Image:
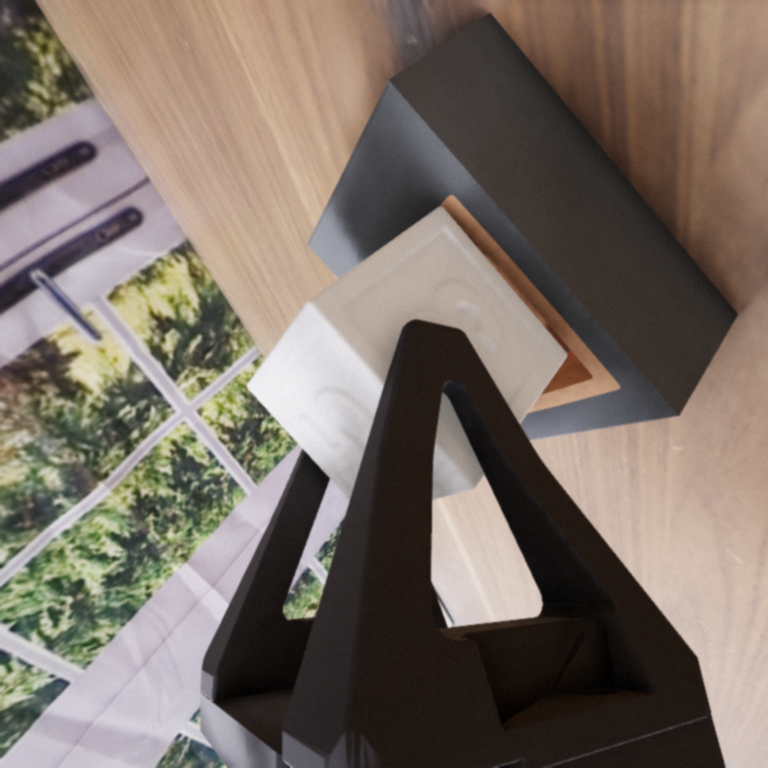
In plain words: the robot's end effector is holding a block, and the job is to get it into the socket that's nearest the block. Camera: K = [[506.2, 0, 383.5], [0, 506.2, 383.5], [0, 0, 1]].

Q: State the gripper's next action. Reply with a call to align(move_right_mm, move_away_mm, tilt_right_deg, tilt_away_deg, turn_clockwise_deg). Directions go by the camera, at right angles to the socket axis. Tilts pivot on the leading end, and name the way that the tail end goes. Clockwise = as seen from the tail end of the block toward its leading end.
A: align(6.6, 7.5, 1, 11, 1)
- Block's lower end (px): (451, 322)
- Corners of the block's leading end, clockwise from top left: (443, 202), (570, 353), (456, 410), (358, 298)
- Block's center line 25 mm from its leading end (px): (403, 369)
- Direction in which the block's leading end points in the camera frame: [0.59, -0.58, 0.57]
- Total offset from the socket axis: 10 mm
